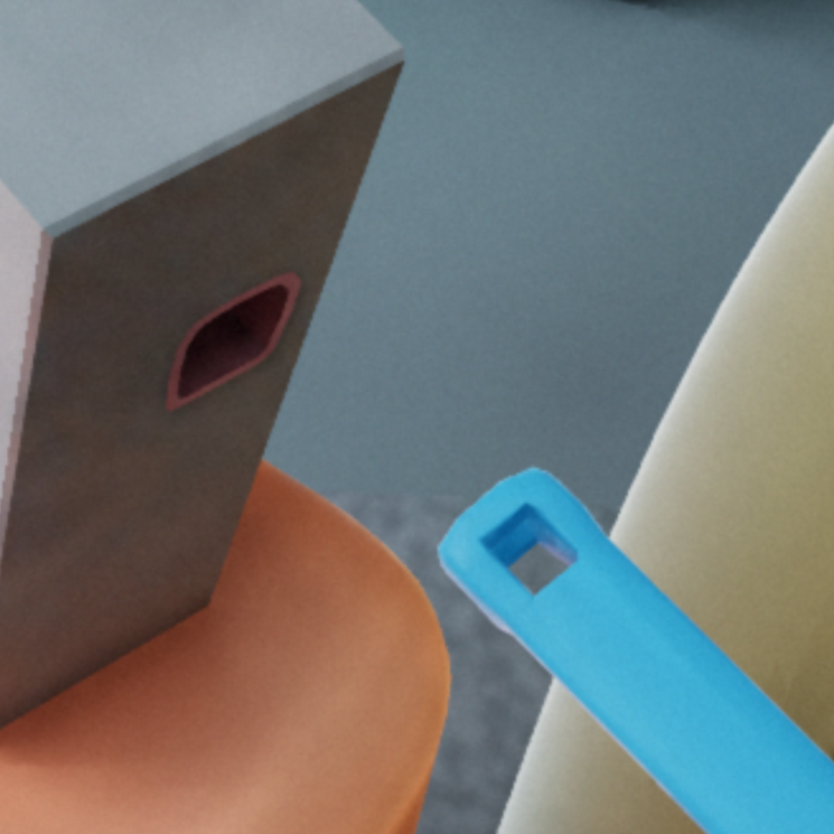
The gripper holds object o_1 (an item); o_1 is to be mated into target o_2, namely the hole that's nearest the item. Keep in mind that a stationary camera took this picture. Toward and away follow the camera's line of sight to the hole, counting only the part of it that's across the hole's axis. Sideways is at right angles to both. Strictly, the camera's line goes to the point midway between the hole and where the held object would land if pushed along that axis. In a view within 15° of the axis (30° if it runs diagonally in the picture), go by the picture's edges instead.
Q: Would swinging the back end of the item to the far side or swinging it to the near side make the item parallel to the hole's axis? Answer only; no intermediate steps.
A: far side
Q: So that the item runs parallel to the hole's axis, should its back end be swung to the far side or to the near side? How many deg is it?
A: 7° to the far side
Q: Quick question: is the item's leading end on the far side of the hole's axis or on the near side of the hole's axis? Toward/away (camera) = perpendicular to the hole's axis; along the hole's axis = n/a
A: near side
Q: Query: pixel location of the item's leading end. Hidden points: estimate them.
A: [480, 509]
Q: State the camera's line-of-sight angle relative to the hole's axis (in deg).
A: 67
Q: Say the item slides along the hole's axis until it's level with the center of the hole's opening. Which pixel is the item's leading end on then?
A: [241, 246]
